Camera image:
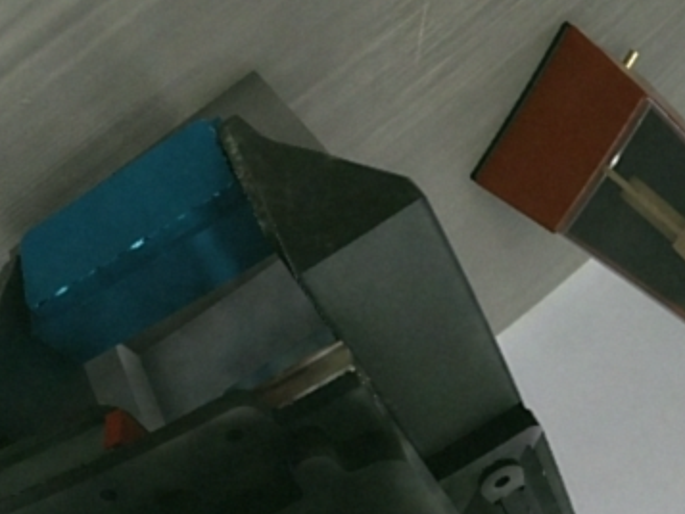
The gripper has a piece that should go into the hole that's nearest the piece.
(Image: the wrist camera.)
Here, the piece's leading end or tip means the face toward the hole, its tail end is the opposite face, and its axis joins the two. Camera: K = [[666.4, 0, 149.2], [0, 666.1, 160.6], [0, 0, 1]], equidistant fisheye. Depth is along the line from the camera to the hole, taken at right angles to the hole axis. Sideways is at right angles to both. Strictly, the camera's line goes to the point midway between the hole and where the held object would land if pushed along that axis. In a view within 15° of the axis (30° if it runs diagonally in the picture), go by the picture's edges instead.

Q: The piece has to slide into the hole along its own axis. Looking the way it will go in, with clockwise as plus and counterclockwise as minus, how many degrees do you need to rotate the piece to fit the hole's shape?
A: -6°
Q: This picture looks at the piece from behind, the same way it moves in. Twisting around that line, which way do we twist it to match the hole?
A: Counterclockwise.
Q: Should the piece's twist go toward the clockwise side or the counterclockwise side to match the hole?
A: counterclockwise
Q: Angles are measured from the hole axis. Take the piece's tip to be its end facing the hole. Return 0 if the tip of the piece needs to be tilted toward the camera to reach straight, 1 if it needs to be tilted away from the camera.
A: 1
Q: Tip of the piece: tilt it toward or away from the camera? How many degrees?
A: Away, 3°
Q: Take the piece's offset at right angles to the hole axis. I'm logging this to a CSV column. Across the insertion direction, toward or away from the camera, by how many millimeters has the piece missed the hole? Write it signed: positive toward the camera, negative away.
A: -13.2
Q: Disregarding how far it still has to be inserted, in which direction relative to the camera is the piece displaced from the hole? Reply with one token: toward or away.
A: away
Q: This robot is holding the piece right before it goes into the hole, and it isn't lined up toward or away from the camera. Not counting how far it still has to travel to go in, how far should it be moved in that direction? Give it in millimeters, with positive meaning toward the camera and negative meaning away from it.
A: +13.2 mm
